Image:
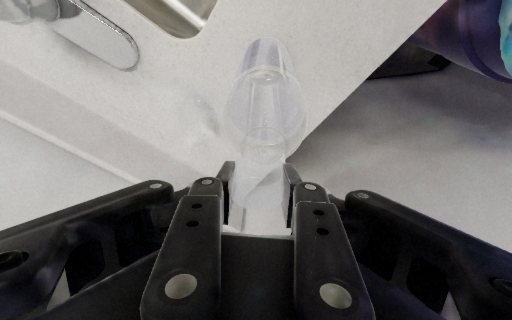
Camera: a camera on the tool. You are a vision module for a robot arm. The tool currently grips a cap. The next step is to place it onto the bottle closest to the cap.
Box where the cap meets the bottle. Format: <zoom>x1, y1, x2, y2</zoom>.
<zoom>200, 90, 300, 190</zoom>
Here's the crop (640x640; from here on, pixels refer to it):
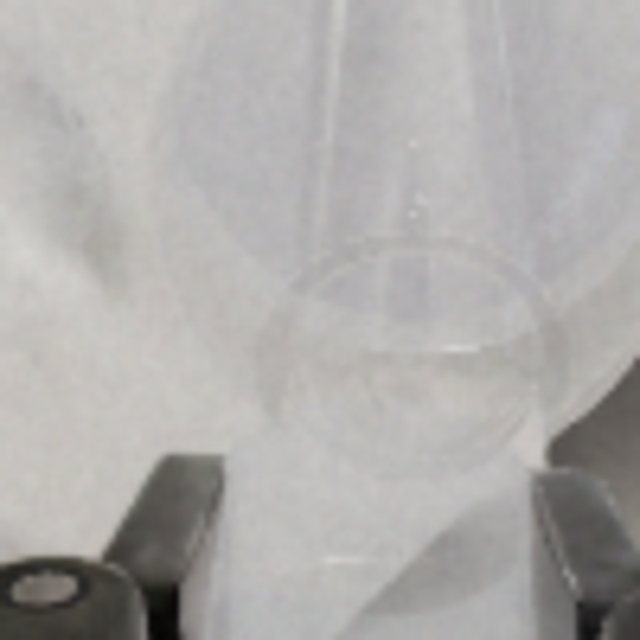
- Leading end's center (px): [374, 515]
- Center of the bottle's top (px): [412, 382]
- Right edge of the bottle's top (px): [573, 388]
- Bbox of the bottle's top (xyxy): [253, 239, 571, 509]
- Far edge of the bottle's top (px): [406, 510]
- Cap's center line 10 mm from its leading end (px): [370, 601]
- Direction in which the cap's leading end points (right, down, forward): [0.04, -0.71, 0.70]
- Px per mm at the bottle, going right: 9.7
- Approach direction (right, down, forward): [0.04, -0.57, 0.82]
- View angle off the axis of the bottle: 32°
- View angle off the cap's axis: 48°
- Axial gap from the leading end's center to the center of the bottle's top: 23 mm
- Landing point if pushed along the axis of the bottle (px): [382, 377]
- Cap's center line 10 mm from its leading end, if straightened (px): [370, 586]
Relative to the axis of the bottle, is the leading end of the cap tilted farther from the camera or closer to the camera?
Closer
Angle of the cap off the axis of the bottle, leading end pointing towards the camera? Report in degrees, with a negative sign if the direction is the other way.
11
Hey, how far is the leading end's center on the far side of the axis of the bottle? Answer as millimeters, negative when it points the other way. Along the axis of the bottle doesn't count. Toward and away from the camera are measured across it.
0
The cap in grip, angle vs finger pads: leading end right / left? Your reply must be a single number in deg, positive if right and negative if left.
0
